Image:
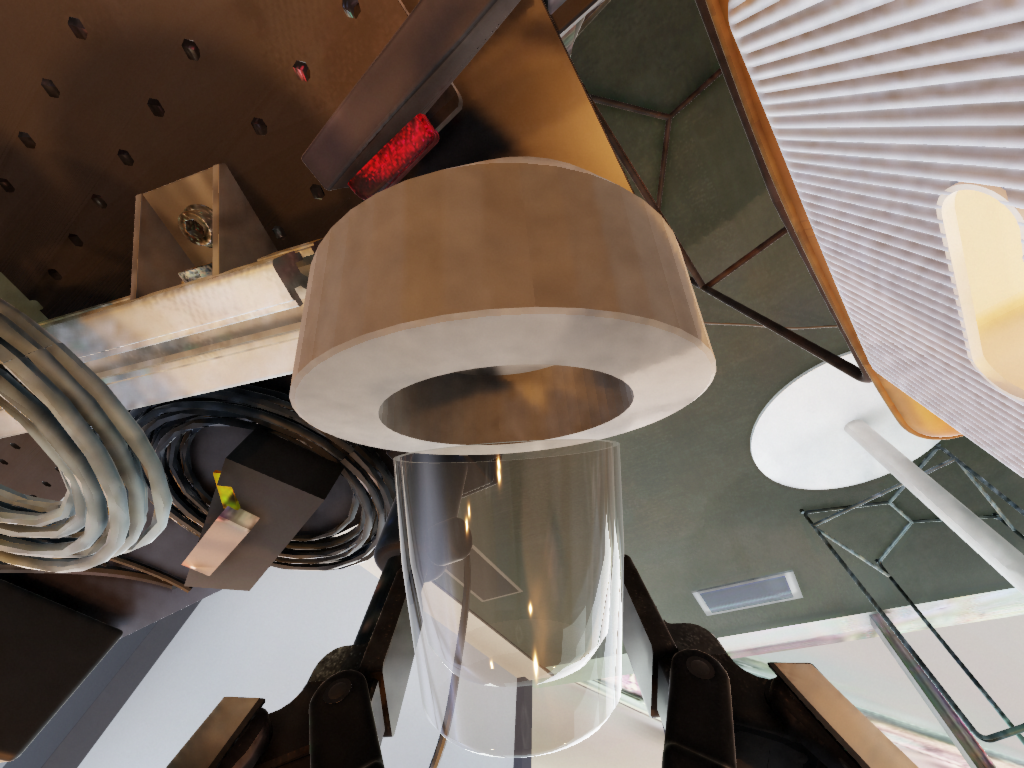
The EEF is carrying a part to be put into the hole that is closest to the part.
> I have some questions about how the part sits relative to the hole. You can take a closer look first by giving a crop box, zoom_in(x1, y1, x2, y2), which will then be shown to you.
zoom_in(240, 148, 860, 768)
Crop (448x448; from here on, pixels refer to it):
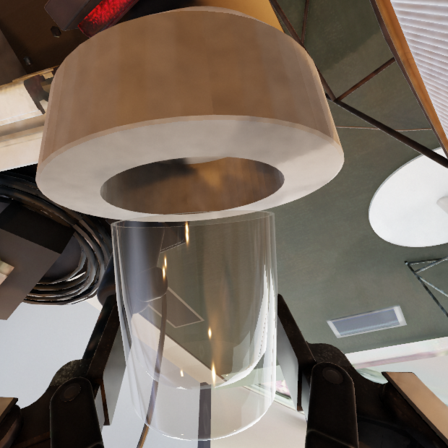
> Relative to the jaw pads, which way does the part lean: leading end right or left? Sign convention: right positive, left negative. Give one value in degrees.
-1
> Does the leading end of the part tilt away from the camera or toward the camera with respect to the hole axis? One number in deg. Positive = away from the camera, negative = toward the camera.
-7
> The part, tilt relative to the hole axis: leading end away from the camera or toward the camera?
Toward
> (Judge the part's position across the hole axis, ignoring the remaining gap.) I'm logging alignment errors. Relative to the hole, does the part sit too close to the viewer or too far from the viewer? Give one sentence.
It sits too far from the viewer.
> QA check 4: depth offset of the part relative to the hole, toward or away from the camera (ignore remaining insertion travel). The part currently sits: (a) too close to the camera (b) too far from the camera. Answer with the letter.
b
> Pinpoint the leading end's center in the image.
(193, 220)
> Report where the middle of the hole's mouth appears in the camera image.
(193, 194)
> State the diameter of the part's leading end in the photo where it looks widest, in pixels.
163 px
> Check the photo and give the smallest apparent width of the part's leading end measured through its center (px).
14 px
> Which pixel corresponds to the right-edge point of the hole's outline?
(280, 187)
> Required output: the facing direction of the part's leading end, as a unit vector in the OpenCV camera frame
[-0.07, -0.96, 0.26]
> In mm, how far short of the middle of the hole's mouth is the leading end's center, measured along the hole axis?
9.5 mm
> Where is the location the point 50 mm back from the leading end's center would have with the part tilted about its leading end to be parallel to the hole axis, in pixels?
(201, 339)
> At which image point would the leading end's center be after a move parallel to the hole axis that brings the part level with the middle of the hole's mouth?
(191, 202)
